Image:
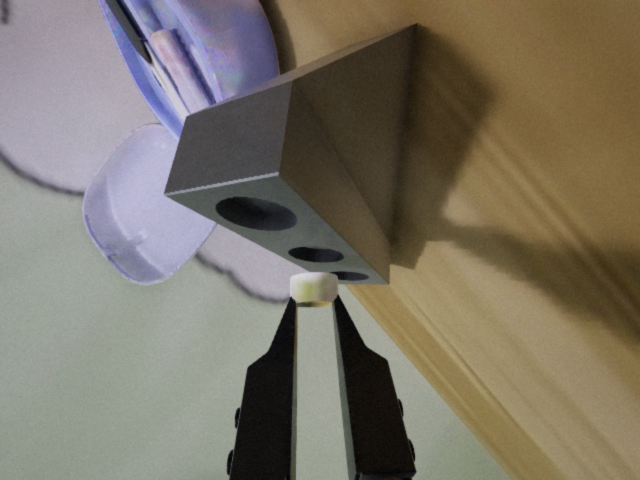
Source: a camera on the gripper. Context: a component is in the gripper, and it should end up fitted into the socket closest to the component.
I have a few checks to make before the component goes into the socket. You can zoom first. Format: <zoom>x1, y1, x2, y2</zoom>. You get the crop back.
<zoom>260, 240, 360, 340</zoom>
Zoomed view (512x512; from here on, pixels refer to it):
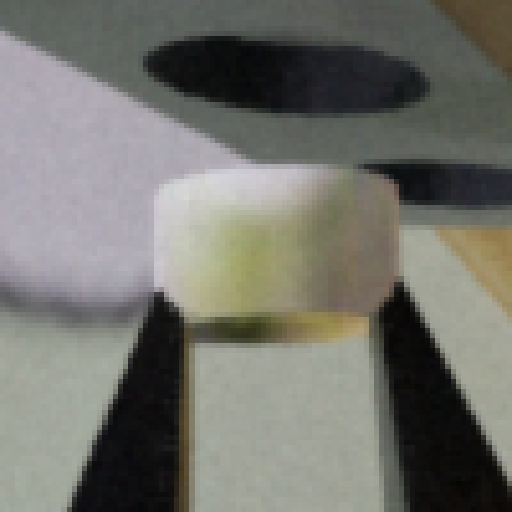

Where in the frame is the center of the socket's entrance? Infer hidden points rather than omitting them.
(287, 78)

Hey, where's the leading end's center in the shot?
(276, 194)

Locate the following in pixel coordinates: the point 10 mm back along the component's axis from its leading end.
(280, 319)

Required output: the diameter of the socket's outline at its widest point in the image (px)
287 px

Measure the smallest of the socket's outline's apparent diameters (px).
77 px

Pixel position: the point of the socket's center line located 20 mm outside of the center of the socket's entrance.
(265, 324)

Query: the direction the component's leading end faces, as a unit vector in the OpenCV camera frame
[-0.04, -0.94, 0.35]

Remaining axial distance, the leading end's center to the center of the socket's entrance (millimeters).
9.6 mm

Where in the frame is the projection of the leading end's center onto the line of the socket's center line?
(277, 193)

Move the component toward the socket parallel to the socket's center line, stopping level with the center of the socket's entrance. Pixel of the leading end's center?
(286, 79)

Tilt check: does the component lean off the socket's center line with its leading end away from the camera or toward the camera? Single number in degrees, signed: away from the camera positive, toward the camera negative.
2

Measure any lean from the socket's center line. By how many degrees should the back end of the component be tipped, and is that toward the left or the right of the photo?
7°, toward the left.

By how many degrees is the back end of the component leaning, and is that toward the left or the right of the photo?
7°, toward the right.

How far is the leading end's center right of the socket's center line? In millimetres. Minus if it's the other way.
-0.1
